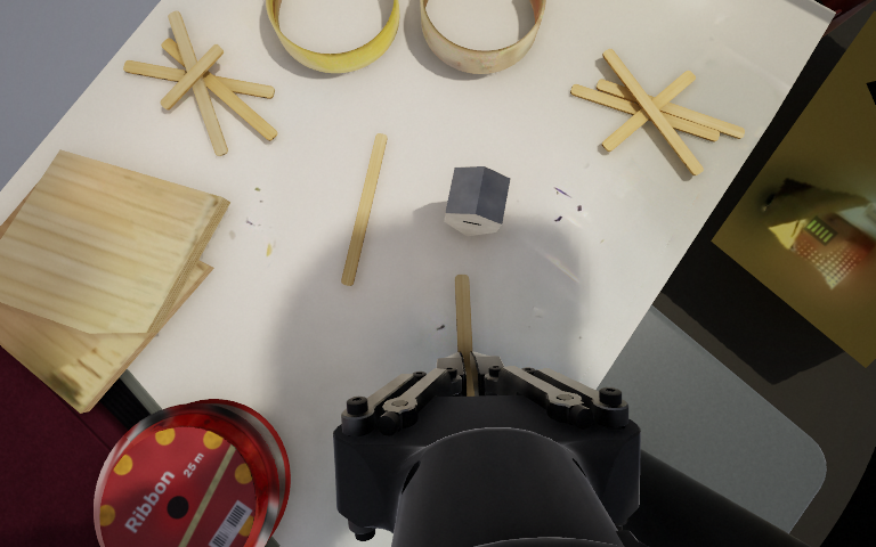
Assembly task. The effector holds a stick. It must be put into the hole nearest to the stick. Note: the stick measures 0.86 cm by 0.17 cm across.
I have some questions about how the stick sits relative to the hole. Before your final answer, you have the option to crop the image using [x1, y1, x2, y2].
[380, 190, 520, 330]
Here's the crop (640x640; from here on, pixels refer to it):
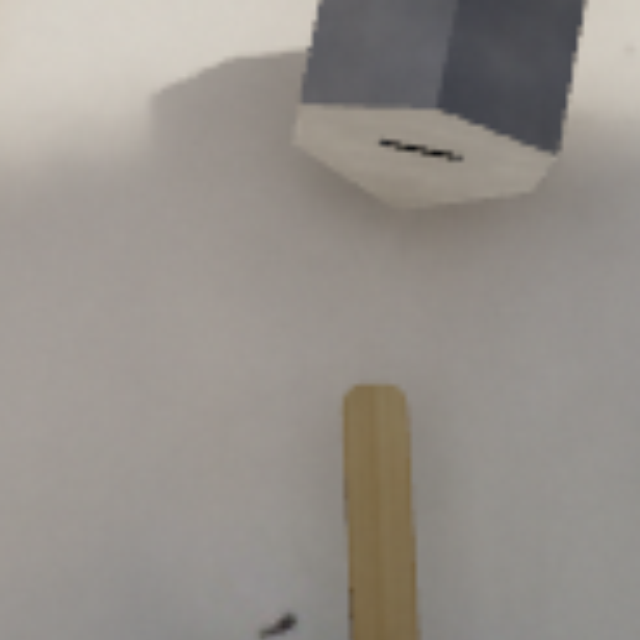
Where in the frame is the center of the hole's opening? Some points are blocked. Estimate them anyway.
(420, 150)
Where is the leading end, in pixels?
(373, 384)
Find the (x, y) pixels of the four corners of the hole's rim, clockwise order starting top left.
(387, 141), (455, 154), (453, 159), (386, 145)
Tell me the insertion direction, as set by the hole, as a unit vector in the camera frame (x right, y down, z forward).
[0.20, -0.97, 0.14]
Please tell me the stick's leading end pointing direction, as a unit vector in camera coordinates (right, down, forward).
[-0.04, -0.99, 0.17]
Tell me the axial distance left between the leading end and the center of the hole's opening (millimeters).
33 mm
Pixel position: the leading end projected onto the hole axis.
(374, 388)
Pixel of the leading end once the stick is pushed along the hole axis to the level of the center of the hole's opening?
(419, 144)
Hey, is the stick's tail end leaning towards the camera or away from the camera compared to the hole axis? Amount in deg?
towards, 1°
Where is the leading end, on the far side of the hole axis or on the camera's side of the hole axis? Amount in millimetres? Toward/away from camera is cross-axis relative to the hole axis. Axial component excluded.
Can't tell exactly from this view: somewhere between 10 mm to the camera's side and 1 mm to the far side. A closer look or another angle would help.
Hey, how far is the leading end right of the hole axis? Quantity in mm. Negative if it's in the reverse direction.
0
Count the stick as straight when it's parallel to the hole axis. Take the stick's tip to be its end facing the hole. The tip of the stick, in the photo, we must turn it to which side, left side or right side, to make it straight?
right
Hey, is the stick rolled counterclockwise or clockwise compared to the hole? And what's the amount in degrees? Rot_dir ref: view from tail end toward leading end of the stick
Unclear from this view: probably between 13° clockwise and 24° counterclockwise. A closer look or another angle would help.
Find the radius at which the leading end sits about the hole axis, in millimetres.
3 mm
